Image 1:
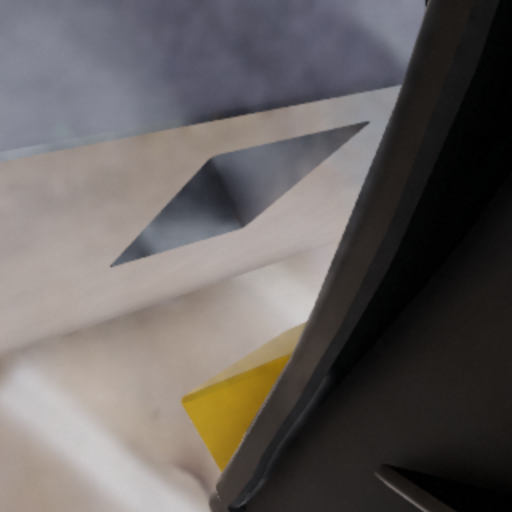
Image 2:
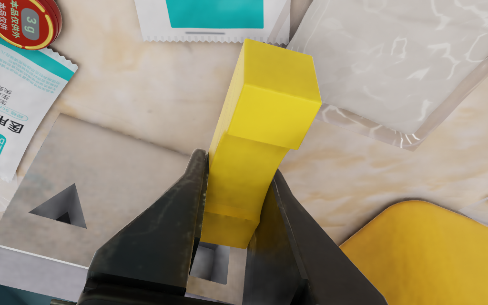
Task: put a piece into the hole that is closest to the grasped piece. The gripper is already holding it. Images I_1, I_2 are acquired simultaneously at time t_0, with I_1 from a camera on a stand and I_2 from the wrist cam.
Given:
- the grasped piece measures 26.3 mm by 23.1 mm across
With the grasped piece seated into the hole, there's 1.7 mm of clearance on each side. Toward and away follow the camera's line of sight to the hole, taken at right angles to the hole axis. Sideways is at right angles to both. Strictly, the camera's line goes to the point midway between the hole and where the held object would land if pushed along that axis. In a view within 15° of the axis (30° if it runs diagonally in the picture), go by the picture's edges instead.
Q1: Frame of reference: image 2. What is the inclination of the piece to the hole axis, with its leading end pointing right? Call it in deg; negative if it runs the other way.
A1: 8.5
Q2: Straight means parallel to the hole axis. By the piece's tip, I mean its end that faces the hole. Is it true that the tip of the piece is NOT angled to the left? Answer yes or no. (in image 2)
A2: yes
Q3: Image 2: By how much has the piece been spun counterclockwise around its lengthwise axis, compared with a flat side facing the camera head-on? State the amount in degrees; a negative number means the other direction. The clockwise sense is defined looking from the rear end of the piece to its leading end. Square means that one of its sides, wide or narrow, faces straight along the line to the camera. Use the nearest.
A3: 14.8
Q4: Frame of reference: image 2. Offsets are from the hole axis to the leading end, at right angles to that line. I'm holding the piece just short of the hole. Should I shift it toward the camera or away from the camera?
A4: I should shift it toward the camera.
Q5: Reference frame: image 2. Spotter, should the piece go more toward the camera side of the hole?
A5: Yes
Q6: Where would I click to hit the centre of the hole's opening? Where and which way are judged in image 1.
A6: (231, 199)
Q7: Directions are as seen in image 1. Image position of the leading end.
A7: (285, 341)
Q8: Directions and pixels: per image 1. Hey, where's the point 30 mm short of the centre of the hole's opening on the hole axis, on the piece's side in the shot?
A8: (331, 402)
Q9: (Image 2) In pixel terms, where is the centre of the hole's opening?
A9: (202, 246)
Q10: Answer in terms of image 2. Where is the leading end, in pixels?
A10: (219, 218)
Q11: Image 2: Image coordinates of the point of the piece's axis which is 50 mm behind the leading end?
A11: (255, 132)
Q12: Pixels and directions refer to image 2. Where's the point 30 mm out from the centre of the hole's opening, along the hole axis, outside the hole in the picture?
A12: (228, 211)
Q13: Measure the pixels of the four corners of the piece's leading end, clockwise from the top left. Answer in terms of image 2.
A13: (195, 189), (246, 199), (246, 250), (189, 240)
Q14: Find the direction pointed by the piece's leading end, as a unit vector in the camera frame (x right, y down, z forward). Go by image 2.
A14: [-0.28, 0.69, 0.66]
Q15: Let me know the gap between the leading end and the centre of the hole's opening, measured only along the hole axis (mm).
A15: 20.2 mm
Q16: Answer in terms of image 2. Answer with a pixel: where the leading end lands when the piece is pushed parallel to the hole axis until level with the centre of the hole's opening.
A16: (203, 242)
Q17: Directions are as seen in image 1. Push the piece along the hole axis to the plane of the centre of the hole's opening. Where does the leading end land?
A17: (220, 208)
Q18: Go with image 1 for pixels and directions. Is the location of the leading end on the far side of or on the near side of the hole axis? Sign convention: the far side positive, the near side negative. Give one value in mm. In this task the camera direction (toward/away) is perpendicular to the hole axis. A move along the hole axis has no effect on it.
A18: 1.8
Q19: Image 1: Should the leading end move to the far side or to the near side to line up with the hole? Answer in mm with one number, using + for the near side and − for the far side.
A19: 1.8
